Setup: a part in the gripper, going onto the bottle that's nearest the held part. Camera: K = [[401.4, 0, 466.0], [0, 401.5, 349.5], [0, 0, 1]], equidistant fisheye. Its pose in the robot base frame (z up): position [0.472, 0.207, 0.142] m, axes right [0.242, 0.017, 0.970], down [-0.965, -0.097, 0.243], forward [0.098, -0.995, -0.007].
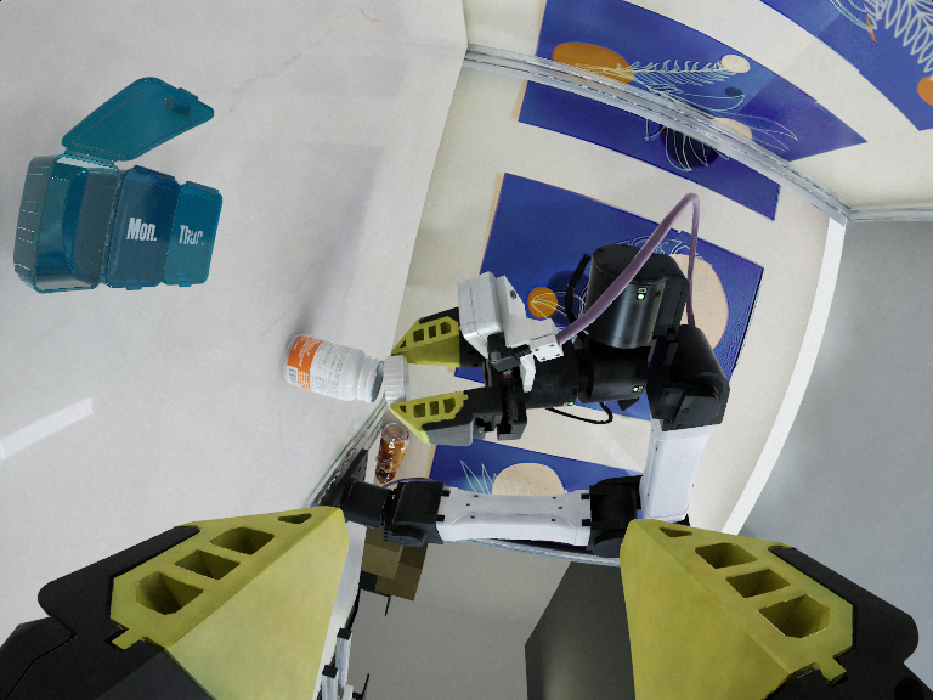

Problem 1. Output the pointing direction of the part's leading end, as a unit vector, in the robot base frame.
[-0.32, 0.01, -0.95]
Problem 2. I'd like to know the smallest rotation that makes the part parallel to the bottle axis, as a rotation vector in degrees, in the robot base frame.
[-1, -18, 0]
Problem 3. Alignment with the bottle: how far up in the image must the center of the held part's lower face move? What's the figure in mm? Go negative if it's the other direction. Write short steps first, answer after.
Leading end at (388, 382), bottle at (378, 381)
Gap along the axis ≈ 8.1 mm
Pushed straight on, it lands at (378, 380)
Its miss has a component of 1.6 px up in the image
Scale that way ≈ 1.24 px/mm
Offset = 1.6 / 1.24 = 1.3 mm
=> -1.3
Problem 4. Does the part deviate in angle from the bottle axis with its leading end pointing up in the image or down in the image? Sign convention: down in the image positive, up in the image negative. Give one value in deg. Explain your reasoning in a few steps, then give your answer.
Leading end at (388, 382)
10 mm back along its center line: (400, 381)
If it were straight, that would be at (400, 385)
The difference has a component of 4.0 px up in the image
At about 1.25 px/mm, that's 4.0 / 1.25 = 3.2 mm
Its rear end leans asin(3.2 / 10) = 19° that way, so its leading end points down in the image
=> 19
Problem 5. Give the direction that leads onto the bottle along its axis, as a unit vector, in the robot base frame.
[0.00, 0.00, -1.00]
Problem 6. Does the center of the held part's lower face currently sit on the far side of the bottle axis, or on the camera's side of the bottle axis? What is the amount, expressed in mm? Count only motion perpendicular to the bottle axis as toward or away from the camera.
Unclear from this view: probably between 11.0 mm to the camera's side and 10.0 mm to the far side. I'd look again from closer, or from another side.
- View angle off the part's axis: 80°
